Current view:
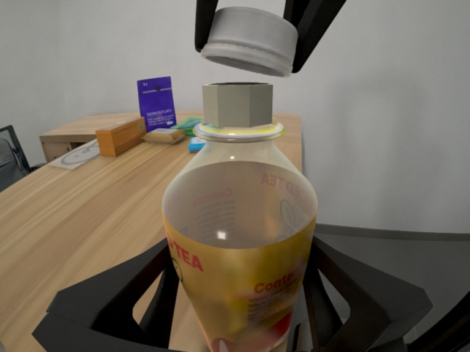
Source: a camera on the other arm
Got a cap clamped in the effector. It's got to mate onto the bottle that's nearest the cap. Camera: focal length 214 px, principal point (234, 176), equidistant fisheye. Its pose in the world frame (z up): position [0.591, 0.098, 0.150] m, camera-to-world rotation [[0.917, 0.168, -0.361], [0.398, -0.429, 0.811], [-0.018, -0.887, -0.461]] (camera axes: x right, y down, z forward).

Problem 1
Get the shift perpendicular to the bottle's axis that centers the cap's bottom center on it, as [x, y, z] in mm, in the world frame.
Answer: [-1.9, -1.1, 0.0]

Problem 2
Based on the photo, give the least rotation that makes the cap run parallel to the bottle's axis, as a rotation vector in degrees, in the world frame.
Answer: [9, -11, 0]

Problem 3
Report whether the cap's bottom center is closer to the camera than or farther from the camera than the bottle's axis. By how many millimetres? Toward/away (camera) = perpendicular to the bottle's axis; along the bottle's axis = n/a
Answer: Can't tell exactly from this view: somewhere between 18.0 mm closer and 11.0 mm farther. I'd look again from closer, or from another side.

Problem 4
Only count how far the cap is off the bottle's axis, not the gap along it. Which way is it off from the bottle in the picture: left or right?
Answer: Right

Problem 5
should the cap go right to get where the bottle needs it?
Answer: no

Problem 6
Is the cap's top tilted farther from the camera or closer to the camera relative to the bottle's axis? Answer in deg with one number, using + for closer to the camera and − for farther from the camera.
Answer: -5

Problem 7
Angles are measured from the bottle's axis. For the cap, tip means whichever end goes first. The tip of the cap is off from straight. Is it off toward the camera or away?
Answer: toward

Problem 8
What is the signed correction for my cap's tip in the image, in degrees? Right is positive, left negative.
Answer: 14°

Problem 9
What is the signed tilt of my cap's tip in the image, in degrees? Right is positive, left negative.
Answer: -14°

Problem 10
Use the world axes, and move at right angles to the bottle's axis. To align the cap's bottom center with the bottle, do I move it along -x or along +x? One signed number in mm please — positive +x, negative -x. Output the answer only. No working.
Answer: -1.9

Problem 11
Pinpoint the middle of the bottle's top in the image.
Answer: (238, 83)

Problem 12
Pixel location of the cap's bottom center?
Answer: (245, 66)

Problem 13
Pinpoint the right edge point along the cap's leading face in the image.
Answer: (288, 78)

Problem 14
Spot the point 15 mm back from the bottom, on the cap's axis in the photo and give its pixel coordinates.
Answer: (255, 25)

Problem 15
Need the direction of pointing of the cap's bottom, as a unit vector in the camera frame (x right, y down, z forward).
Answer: [-0.23, 0.89, 0.39]

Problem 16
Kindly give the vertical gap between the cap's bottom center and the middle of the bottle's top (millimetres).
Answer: 5.8 mm

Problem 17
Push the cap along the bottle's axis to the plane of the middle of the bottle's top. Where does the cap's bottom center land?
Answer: (245, 83)
